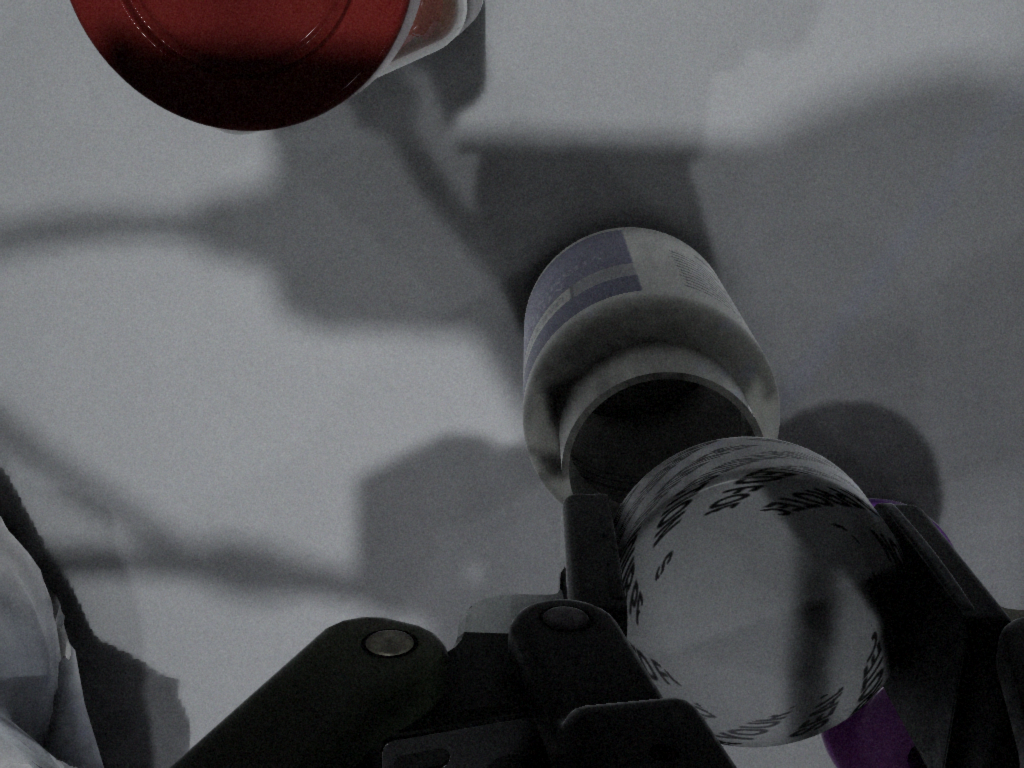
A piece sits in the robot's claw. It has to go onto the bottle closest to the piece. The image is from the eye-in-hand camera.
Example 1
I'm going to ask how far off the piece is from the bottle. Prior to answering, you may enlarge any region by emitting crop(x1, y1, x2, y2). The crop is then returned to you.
crop(564, 308, 1024, 768)
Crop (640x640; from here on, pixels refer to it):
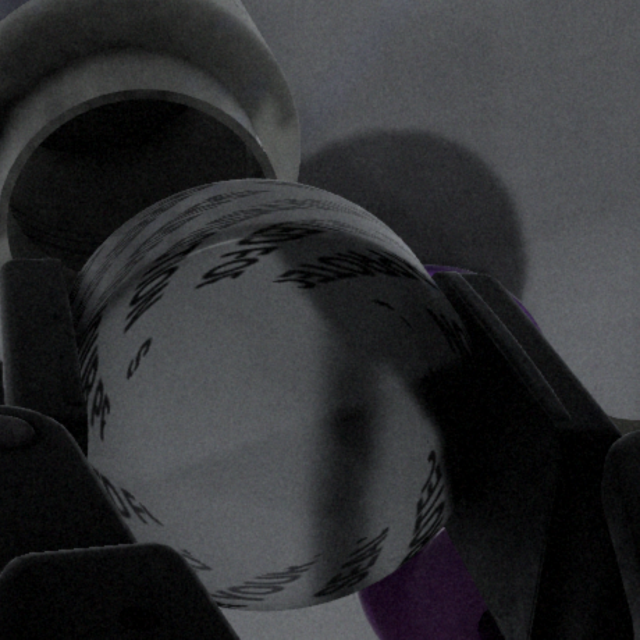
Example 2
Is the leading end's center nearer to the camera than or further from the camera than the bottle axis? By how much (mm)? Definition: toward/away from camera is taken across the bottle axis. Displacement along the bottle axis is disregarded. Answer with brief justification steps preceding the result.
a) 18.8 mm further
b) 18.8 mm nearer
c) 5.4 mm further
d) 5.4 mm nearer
Leading end at (243, 355), bottle at (139, 223)
Gap along the axis ≈ 26.3 mm
Pushed straight on, it lands at (205, 247)
Its miss has a component of 41.9 px further from the camera
Scale that way ≈ 7.74 px/mm
Offset = 41.9 / 7.74 = 5.4 mm
Final answer: c
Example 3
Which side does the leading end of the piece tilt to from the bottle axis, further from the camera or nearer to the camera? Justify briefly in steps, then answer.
If it were straight, the piece would be seen about 30° from end-on
It's seen about 26° from end-on
Its tail end leans 30 - 26 = 4° nearer to the camera, so its leading end points further from the camera
Final answer: further
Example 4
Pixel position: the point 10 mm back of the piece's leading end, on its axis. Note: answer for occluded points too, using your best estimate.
(260, 398)
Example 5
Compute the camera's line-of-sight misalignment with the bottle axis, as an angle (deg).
25
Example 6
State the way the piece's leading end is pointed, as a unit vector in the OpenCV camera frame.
[0.02, -0.27, 0.96]
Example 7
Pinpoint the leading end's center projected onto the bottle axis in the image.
(167, 328)
